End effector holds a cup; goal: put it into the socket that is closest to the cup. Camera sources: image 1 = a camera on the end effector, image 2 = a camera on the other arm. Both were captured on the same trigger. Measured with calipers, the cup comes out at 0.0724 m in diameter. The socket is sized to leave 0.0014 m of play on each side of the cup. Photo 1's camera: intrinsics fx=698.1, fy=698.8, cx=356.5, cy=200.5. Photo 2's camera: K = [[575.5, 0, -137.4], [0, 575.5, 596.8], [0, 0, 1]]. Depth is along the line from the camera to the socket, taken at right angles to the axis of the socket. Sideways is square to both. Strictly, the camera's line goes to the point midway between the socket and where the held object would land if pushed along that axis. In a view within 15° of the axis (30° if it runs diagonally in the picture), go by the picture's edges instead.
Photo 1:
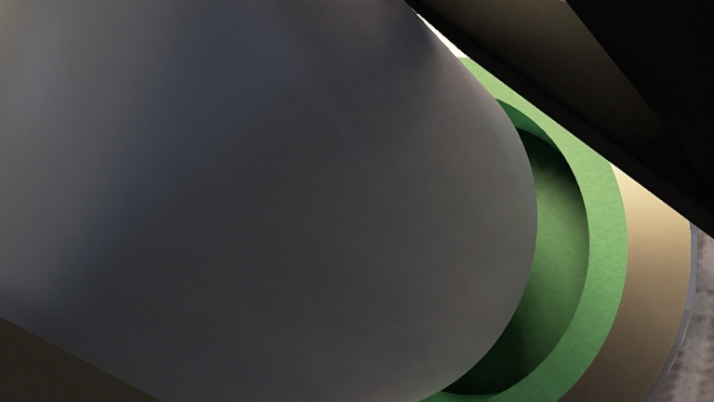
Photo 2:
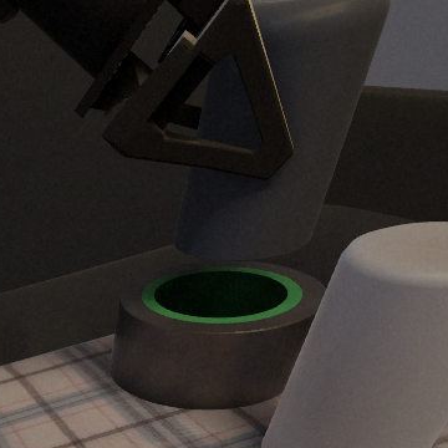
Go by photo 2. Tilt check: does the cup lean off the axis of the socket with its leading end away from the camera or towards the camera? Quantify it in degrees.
1 degree away

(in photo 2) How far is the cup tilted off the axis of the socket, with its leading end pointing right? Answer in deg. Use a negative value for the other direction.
0
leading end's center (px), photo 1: (352, 221)
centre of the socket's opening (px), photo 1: (421, 243)
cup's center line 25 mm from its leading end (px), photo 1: (287, 202)
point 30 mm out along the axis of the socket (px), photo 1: (368, 228)
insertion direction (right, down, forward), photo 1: [0.43, 0.15, 0.89]
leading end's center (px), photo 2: (239, 238)
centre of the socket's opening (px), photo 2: (218, 293)
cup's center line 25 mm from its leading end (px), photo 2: (253, 189)
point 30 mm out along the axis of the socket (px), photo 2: (232, 240)
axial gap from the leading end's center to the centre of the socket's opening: 30.8 mm
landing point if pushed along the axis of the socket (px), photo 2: (224, 292)
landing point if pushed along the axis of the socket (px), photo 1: (409, 237)

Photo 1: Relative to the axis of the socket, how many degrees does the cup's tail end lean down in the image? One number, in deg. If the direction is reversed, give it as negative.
-1

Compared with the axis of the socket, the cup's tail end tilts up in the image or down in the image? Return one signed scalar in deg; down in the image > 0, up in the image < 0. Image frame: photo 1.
-1

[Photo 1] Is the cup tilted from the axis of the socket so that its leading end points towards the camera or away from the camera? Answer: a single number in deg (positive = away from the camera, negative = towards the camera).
1

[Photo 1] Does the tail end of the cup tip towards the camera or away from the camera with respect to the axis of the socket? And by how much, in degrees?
1 degree towards
